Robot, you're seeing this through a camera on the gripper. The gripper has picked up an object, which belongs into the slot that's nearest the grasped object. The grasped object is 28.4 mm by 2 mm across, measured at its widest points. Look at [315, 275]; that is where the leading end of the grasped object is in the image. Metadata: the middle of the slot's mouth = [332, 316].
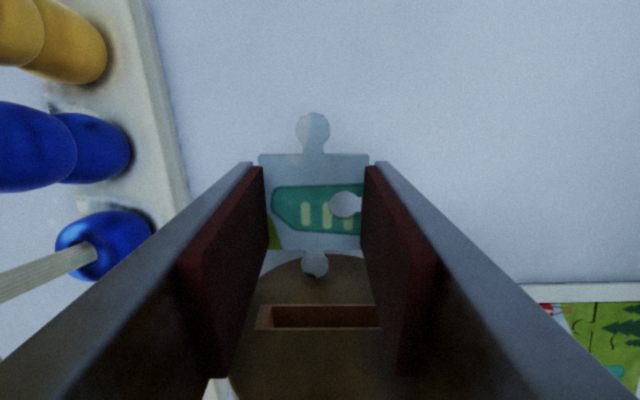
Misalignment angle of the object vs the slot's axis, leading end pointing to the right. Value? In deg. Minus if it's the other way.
-1

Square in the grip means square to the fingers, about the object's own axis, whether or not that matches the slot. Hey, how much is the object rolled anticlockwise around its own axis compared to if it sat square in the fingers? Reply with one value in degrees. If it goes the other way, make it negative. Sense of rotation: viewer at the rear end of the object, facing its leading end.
0

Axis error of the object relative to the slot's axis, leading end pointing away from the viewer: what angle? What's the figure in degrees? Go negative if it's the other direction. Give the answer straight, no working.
-2

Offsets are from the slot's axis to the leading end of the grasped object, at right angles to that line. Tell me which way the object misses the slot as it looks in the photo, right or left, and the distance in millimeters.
Left, 4.7 millimeters

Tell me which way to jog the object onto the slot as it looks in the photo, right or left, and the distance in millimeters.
Right, 4.7 millimeters

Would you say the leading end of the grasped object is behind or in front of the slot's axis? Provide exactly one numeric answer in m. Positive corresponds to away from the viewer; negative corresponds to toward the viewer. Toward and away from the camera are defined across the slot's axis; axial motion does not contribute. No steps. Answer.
+0.0151

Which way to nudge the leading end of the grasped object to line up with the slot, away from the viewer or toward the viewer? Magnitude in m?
0.0151 m toward
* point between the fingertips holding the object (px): [314, 204]
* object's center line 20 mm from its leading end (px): [314, 219]
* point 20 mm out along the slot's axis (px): [332, 254]
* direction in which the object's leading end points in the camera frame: [0.00, 0.92, 0.40]
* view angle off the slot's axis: 41 degrees
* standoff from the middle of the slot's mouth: 0.0006 m
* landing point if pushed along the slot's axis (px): [315, 277]
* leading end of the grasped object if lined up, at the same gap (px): [332, 314]
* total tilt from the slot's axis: 2 degrees
